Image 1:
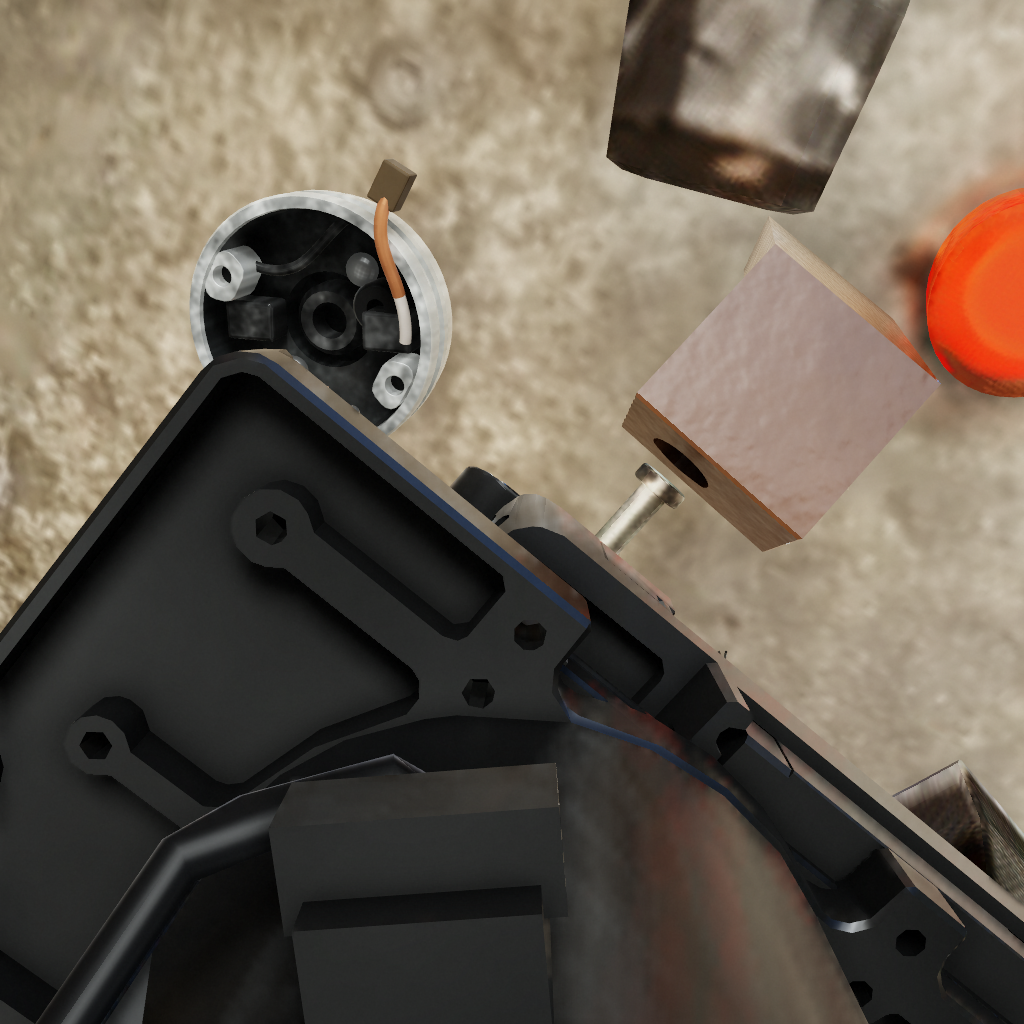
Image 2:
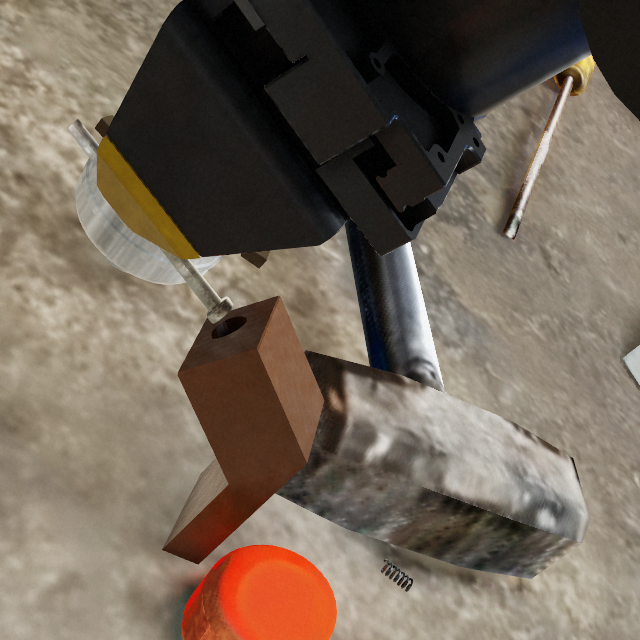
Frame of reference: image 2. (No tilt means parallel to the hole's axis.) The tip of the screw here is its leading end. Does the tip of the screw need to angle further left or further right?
Further left
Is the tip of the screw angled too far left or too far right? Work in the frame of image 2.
Too far right
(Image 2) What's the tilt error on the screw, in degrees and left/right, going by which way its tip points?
14° right
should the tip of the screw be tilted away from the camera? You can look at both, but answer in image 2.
yes
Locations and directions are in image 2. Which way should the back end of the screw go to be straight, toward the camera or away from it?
Toward the camera, by 5°.
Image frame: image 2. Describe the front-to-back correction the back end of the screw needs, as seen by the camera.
Leaning toward the camera
